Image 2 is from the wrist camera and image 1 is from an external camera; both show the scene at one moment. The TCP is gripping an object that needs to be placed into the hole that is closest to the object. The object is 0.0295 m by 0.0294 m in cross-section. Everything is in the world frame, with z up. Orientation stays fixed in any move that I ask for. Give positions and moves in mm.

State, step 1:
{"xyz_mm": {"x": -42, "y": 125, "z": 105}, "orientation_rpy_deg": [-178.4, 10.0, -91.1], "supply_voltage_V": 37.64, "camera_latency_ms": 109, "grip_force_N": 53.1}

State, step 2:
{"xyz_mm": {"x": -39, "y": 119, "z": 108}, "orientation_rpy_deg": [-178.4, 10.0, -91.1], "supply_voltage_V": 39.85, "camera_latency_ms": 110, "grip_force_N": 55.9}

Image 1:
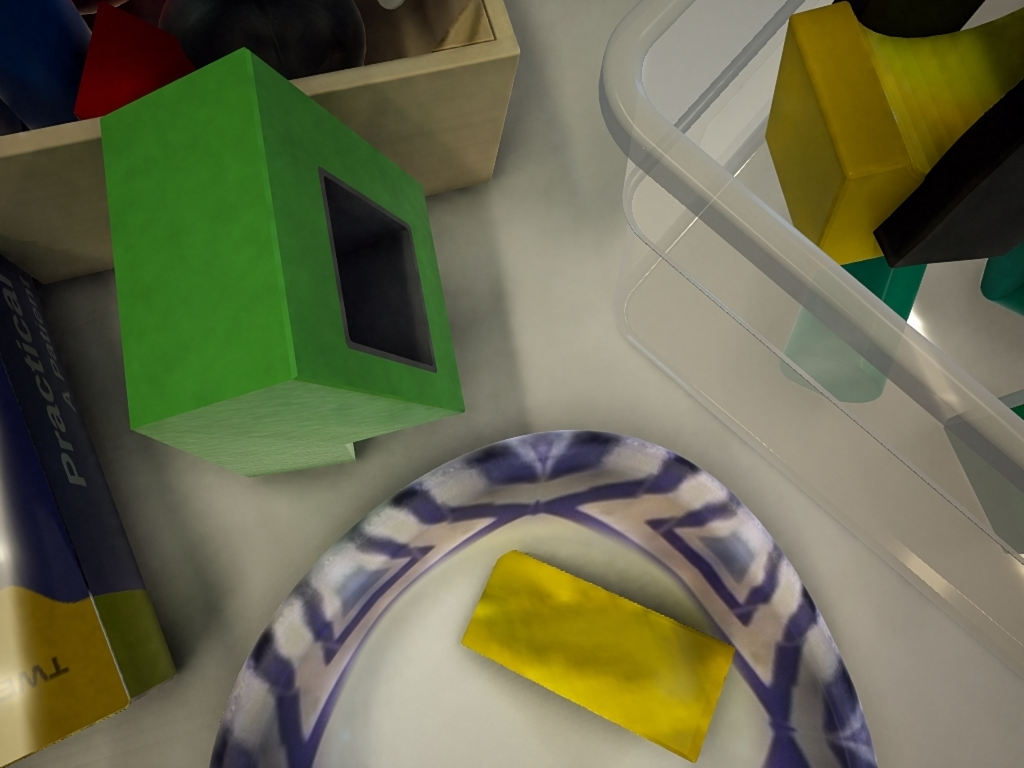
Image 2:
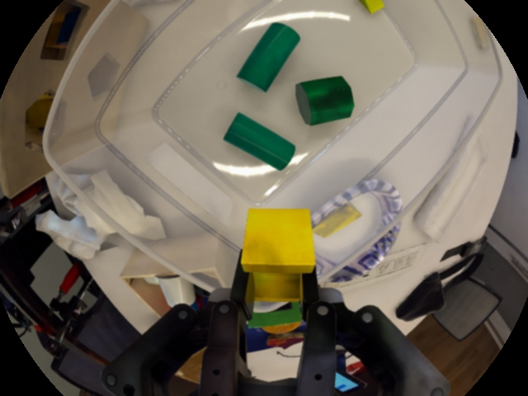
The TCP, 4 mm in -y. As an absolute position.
{"x": -39, "y": 115, "z": 108}
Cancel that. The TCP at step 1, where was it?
{"x": -42, "y": 125, "z": 105}
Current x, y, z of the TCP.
{"x": -39, "y": 119, "z": 108}
